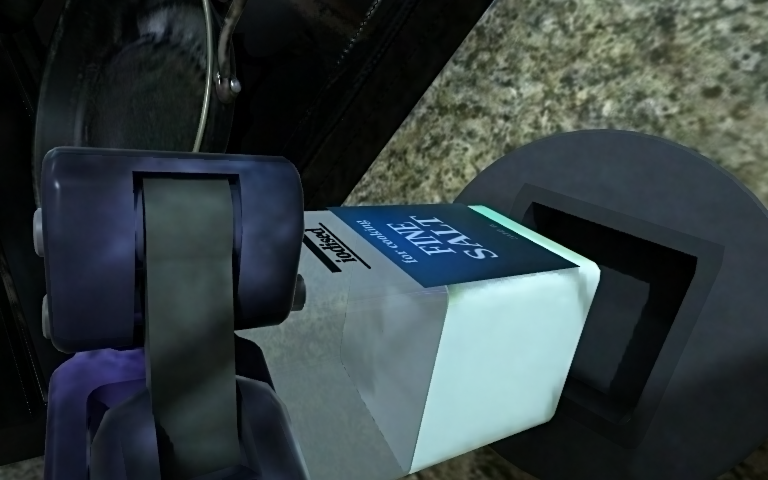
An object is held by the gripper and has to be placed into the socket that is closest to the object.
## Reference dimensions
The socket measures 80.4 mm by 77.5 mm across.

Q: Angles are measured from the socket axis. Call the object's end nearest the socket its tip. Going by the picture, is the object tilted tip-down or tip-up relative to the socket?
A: tip-up

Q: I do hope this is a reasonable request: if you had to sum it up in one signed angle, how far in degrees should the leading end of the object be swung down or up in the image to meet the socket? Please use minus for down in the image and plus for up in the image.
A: -2°

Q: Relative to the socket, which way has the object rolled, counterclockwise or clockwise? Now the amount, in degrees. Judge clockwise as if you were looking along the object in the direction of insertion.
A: clockwise, 2°

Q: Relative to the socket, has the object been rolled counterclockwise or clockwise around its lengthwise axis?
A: clockwise

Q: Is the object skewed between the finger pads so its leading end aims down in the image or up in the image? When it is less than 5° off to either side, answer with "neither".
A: neither

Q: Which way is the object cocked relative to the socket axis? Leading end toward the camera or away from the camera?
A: toward

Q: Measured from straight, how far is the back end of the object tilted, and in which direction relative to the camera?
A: 24°, away from the camera

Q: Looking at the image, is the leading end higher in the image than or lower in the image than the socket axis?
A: higher

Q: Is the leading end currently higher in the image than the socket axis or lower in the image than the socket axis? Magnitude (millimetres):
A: higher, 4.2 mm

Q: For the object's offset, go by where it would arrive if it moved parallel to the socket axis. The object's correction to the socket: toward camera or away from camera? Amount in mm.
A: Toward camera, 19.8 mm.

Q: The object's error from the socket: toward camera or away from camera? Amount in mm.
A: Away from camera, 19.8 mm.

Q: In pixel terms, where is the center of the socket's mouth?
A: (574,307)

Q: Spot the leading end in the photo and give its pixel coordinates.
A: (515,306)

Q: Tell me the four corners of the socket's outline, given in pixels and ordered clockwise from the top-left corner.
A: (529,200), (702,257), (625,429), (473,346)

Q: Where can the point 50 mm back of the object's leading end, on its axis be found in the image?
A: (426,322)

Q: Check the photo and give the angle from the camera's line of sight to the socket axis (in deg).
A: 15°

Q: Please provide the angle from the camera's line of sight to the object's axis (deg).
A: 45°

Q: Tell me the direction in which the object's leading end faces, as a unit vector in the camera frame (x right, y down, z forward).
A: [0.85, -0.06, 0.52]

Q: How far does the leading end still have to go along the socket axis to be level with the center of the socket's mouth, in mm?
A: 21.6 mm

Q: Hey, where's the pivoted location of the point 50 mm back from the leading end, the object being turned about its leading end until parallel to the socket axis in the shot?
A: (465,312)

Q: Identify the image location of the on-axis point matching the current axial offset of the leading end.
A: (560,309)

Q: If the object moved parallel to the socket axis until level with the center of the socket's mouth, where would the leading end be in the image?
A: (531,304)
